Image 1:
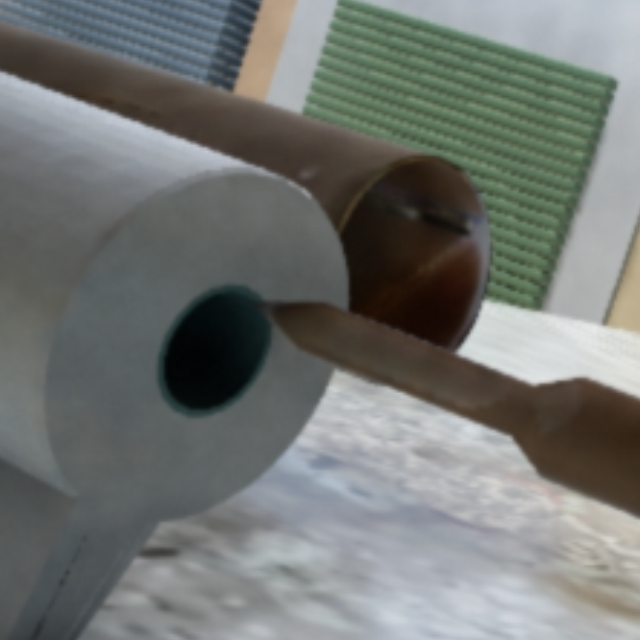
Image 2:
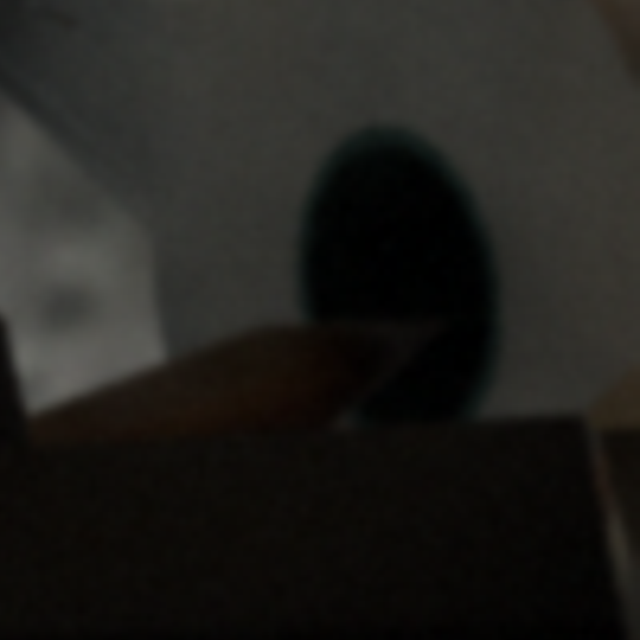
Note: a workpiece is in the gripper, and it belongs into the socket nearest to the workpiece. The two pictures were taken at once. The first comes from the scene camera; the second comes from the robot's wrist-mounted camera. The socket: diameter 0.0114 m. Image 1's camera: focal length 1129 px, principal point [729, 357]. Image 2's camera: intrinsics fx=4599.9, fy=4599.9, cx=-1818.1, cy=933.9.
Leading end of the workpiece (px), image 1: [247, 300]
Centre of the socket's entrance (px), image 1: [217, 351]
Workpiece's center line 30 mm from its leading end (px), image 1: [544, 419]
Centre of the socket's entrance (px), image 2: [396, 291]
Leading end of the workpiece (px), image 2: [451, 321]
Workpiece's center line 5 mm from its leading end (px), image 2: [330, 368]
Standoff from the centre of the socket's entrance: 1.3 mm
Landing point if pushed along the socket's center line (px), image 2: [484, 314]
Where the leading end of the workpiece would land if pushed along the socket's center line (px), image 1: [237, 296]
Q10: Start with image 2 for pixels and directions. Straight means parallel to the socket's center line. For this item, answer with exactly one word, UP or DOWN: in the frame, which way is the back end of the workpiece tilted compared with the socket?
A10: DOWN
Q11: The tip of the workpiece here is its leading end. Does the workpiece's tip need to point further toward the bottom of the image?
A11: Yes
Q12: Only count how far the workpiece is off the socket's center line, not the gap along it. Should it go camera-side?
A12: No.
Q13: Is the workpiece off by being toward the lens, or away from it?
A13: Toward the lens, 5.2 mm.
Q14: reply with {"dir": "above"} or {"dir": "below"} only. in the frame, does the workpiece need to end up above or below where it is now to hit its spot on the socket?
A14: {"dir": "above"}
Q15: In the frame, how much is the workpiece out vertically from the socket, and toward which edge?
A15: 1.5 mm, toward the bottom edge
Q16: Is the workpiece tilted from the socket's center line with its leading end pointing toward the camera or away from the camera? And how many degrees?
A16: Toward, 3 degrees
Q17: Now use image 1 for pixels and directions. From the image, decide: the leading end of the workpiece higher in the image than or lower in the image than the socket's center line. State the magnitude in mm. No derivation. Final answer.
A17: Higher, 5.3 mm
